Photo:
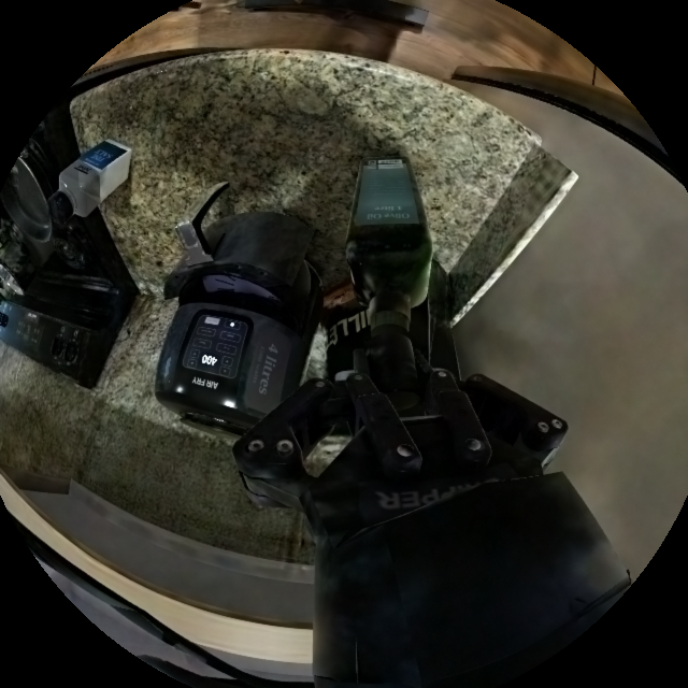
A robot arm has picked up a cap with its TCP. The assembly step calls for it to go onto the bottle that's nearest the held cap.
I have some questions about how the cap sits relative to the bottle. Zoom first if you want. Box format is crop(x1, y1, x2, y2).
crop(310, 220, 490, 400)
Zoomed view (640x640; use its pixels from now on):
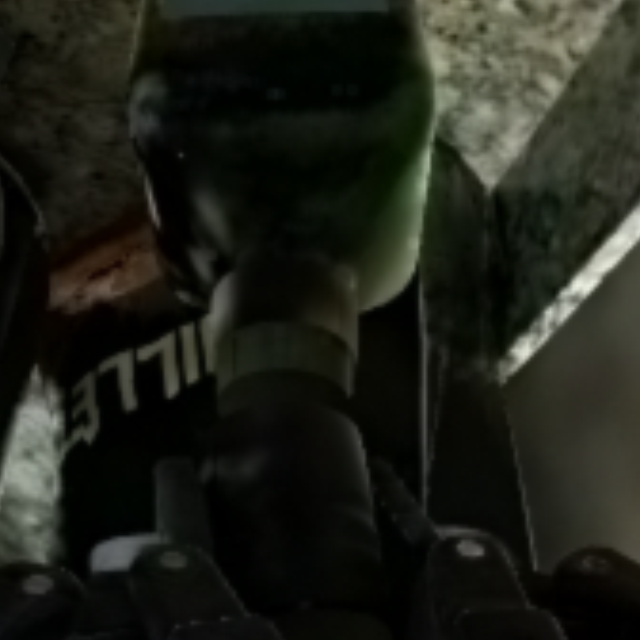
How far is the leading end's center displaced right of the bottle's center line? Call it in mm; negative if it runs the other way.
-1
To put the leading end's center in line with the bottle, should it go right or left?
right
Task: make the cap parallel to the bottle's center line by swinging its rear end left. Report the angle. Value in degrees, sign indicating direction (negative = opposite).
8
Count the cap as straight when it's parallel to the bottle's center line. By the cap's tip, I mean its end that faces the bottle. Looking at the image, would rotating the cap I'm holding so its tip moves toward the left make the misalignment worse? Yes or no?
Yes
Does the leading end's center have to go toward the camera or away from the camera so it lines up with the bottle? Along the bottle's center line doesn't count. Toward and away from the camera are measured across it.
away
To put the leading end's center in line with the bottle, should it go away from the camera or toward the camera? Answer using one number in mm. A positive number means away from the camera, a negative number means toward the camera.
13
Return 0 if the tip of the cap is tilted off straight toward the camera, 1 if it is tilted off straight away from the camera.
1
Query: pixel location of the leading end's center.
(276, 454)
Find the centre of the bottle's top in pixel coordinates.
(283, 408)
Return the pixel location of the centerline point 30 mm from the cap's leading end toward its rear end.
(296, 607)
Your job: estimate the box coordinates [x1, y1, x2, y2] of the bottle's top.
[216, 368, 350, 443]
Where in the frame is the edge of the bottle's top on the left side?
(215, 406)
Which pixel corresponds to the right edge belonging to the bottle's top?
(351, 409)
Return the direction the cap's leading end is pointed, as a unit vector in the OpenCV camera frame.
[-0.02, -0.81, 0.59]
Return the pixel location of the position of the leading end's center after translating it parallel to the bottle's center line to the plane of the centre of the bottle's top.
(278, 369)
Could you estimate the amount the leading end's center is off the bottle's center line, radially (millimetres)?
13 mm
